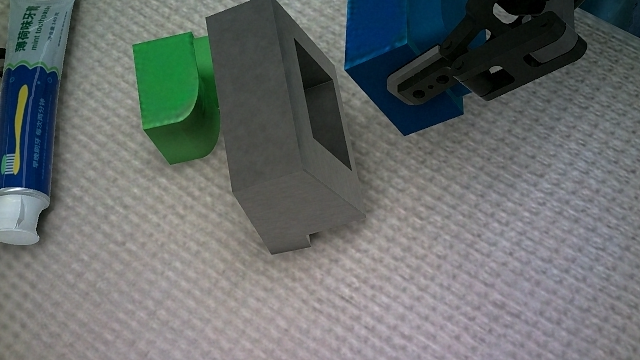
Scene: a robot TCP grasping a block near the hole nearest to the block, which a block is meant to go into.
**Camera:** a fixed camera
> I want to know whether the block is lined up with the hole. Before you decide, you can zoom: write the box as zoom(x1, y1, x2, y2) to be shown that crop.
zoom(190, 0, 540, 350)
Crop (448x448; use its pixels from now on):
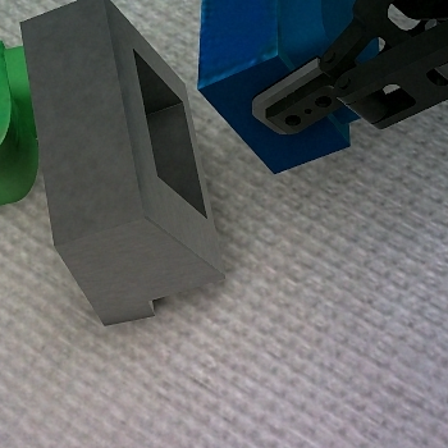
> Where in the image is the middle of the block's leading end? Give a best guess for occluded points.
(238, 81)
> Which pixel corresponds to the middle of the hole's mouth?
(171, 136)
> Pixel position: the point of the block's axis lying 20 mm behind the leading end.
(277, 64)
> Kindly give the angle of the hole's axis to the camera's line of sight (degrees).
75°
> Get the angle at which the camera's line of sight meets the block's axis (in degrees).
68°
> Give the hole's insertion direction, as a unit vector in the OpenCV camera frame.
[-0.92, 0.29, 0.28]
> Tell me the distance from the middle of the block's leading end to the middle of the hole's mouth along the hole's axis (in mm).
41.6 mm
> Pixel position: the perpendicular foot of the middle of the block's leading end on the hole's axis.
(254, 108)
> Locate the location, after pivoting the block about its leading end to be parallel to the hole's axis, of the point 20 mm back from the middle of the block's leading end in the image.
(280, 66)
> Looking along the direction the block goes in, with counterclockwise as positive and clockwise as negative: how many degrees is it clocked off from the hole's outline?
-20°
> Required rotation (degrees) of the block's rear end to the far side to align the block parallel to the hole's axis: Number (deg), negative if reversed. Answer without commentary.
12
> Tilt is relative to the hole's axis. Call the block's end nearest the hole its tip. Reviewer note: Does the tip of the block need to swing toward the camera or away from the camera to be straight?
The tip needs to swing 12° toward the camera.
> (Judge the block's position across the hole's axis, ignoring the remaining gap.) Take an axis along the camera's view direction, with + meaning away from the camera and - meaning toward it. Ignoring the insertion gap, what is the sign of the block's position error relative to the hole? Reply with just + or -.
-
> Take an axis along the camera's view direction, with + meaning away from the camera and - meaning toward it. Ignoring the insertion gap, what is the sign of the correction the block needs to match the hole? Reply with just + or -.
+
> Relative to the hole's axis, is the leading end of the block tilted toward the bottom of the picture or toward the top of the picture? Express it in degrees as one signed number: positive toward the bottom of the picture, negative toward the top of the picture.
3
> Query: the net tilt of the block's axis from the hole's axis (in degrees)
12°
